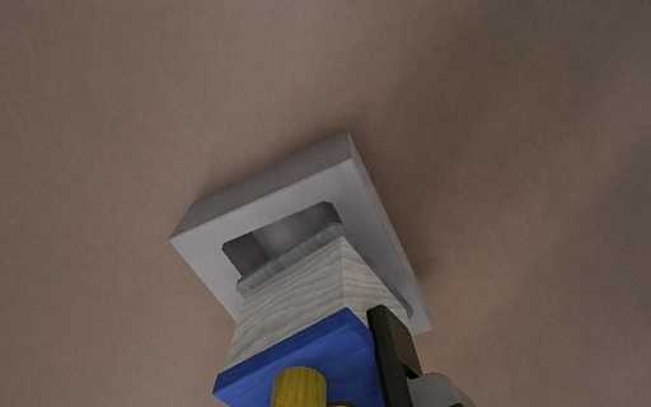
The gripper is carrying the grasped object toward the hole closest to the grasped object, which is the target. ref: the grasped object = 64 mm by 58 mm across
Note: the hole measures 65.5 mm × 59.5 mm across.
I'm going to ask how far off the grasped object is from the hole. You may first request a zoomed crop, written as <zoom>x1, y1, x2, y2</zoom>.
<zoom>130, 67, 470, 407</zoom>
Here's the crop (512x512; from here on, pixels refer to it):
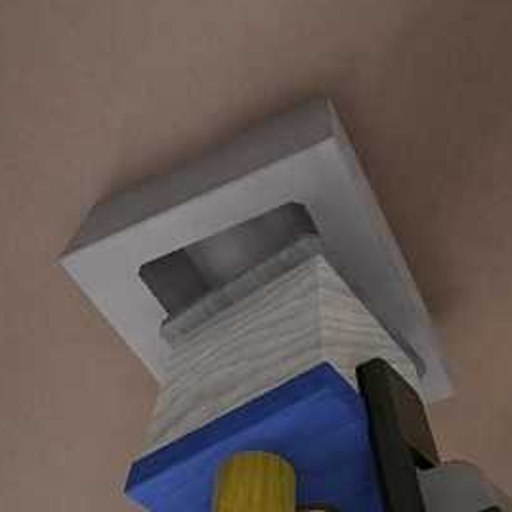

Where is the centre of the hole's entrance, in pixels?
[262, 309]

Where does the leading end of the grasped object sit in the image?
[295, 345]

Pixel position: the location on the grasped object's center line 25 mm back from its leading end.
[295, 411]

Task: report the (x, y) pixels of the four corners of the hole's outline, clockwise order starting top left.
[133, 268], [300, 197], [380, 347], [231, 398]

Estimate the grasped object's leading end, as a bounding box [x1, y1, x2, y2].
[155, 226, 429, 438]

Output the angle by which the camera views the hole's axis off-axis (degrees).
39.6

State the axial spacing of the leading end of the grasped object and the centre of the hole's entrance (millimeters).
16

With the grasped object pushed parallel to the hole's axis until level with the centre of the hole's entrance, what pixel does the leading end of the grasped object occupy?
[295, 311]

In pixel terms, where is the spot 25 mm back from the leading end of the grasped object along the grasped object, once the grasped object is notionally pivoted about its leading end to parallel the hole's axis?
[295, 411]

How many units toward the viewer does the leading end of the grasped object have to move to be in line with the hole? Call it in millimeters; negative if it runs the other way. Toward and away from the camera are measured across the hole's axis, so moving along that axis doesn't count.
0

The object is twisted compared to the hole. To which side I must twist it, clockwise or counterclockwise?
Clockwise

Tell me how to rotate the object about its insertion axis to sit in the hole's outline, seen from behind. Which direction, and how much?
Clockwise, 10.6 degrees

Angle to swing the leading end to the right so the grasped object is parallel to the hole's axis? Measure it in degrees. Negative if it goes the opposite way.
0.0

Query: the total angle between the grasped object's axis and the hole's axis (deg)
0.3
